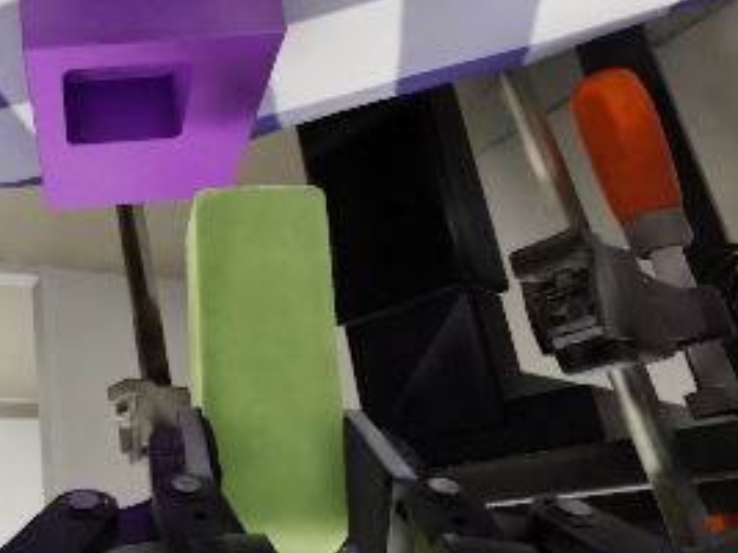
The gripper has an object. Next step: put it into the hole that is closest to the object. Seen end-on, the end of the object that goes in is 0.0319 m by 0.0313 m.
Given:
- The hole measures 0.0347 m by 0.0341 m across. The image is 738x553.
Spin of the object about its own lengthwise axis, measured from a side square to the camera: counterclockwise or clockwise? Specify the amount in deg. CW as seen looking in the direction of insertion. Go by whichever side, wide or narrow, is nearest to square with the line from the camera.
Clockwise, 11°
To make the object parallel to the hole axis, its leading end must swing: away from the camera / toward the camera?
Away
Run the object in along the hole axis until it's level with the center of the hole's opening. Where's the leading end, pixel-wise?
x=231, y=98
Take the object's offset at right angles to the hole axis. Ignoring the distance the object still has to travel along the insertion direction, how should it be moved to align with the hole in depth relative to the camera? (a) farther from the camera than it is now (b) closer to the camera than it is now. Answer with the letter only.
b
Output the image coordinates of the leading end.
x=249, y=207
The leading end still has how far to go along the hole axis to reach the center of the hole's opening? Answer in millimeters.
34.2 mm
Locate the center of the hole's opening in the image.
x=126, y=106
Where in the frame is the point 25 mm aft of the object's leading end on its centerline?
x=255, y=299
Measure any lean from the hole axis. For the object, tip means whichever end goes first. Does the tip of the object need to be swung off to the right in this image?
No.
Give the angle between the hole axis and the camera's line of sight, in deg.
54°
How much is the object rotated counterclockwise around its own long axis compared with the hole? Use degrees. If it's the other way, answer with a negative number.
3
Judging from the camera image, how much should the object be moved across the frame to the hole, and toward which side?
28.9 mm toward the left
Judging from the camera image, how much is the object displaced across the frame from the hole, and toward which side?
28.9 mm toward the right
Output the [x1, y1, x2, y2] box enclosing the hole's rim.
[60, 60, 195, 146]
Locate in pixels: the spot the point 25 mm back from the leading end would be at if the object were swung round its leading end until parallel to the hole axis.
x=265, y=295
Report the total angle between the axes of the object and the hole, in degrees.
7°
